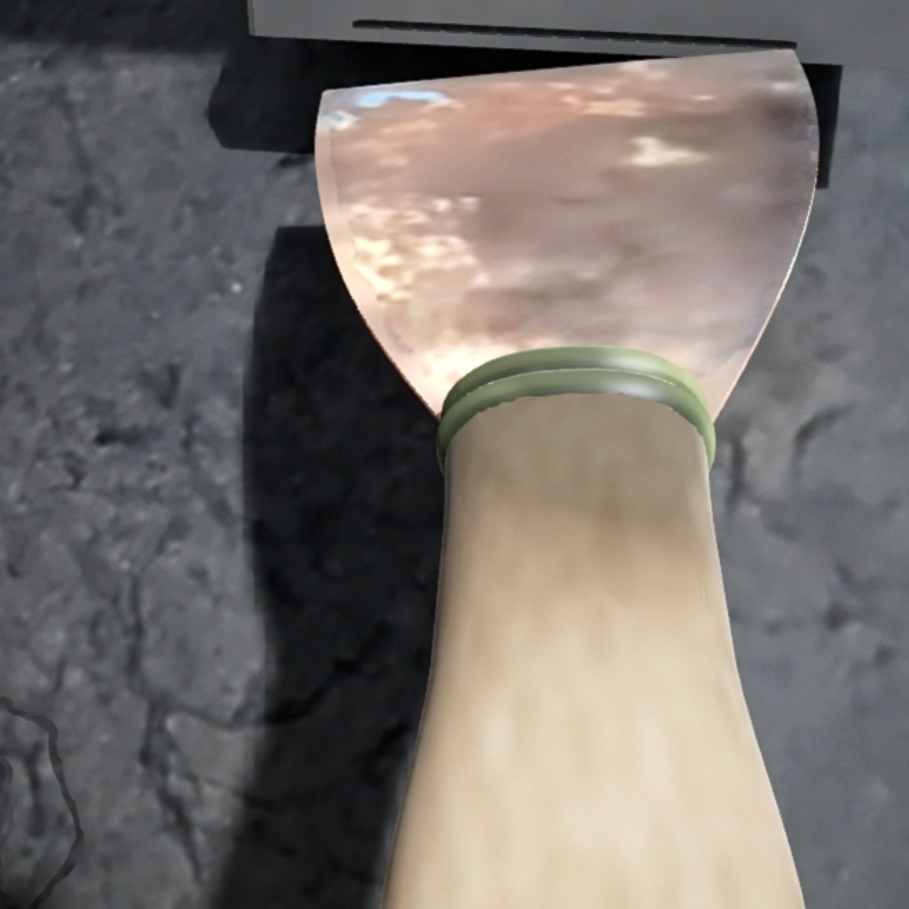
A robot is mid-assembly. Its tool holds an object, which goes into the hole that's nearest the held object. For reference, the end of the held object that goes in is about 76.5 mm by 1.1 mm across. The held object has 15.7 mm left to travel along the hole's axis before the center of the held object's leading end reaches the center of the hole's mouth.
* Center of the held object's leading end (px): (555, 70)
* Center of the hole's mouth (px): (574, 34)
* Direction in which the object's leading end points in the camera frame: [0.03, -0.59, 0.81]
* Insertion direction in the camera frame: [0.03, -0.59, 0.81]
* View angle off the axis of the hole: 21°
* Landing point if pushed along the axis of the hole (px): (554, 34)
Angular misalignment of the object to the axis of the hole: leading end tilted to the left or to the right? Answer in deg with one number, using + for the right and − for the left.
0
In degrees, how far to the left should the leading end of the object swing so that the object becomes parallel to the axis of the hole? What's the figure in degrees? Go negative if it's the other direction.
0
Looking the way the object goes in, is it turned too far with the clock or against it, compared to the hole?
Against it
